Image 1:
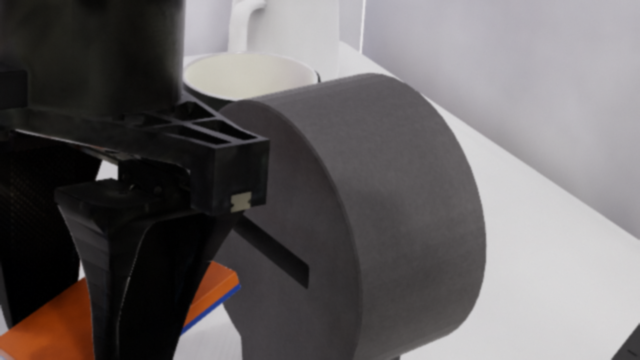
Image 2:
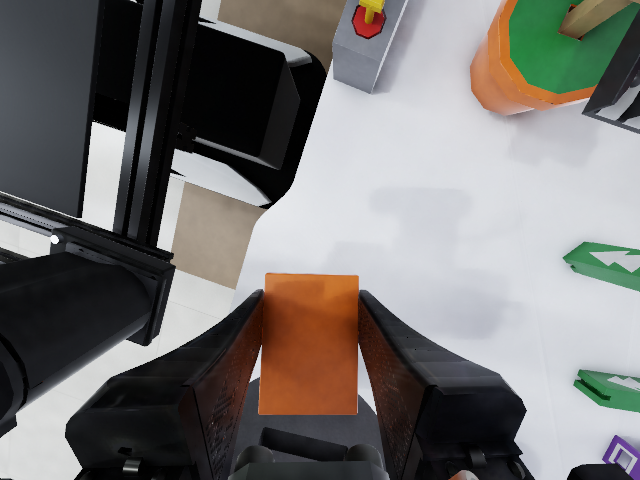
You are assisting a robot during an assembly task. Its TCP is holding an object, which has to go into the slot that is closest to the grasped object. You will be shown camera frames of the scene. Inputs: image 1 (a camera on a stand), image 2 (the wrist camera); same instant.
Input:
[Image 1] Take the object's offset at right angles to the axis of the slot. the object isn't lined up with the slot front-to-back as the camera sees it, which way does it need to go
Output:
back, away from the camera
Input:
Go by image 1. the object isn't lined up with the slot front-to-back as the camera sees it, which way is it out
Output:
forward, toward the camera
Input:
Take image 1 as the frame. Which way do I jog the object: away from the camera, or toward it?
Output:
away
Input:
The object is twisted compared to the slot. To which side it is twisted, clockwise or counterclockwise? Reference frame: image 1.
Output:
Counterclockwise
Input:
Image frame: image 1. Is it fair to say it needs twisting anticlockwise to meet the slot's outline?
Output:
No
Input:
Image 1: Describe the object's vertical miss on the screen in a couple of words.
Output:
Too far up
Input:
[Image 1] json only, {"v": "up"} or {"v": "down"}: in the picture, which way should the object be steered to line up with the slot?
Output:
{"v": "down"}
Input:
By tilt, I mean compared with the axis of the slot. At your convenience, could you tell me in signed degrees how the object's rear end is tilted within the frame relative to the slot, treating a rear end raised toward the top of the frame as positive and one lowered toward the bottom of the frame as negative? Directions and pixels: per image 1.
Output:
-18.2°
